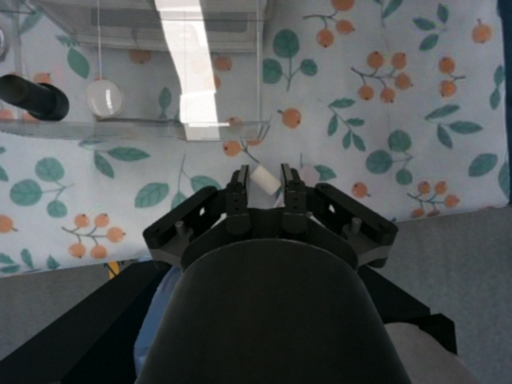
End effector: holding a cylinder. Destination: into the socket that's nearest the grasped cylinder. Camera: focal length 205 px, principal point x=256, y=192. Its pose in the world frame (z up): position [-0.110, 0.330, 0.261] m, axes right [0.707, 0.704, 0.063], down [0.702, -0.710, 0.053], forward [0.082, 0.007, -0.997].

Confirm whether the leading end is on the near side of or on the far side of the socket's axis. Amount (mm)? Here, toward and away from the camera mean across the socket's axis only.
Unclear from this view: somewhere between 1.0 mm to the far side and 20.0 mm to the far side. I'd look again from closer, or from another side.
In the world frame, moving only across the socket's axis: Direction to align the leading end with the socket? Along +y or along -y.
-y
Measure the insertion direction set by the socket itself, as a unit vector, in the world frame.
[1.00, 0.00, 0.00]
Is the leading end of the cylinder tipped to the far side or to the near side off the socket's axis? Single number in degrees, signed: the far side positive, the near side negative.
1
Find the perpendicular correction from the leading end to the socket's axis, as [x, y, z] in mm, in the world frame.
[0.0, -4.4, 5.4]
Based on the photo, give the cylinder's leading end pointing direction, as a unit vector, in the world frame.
[1.00, 0.06, -0.02]
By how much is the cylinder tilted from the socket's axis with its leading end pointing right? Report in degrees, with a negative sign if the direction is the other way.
3
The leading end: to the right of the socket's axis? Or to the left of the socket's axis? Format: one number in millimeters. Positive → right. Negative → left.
4.0
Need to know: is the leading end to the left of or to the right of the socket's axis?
Right
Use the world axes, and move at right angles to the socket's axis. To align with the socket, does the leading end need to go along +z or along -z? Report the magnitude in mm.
Can't tell exactly from this view: probably between 2.0 mm +z and 21.0 mm +z. A closer look or another angle would help.
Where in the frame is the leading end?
x=275, y=189
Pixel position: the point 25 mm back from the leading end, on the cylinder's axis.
x=256, y=172
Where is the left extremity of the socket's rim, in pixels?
x=275, y=208
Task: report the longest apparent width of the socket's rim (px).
19 px
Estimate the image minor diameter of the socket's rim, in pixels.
4 px
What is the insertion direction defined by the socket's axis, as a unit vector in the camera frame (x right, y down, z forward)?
[0.71, 0.70, 0.08]
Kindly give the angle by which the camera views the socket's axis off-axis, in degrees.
78 degrees
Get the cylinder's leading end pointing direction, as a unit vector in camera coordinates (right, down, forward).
[0.75, 0.66, 0.10]
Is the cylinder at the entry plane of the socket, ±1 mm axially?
No
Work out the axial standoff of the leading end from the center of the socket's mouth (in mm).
11.6 mm
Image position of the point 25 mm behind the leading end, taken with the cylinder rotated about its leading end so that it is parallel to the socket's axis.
x=257, y=170
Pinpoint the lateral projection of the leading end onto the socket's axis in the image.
x=273, y=193
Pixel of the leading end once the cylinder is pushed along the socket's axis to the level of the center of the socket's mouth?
x=284, y=198
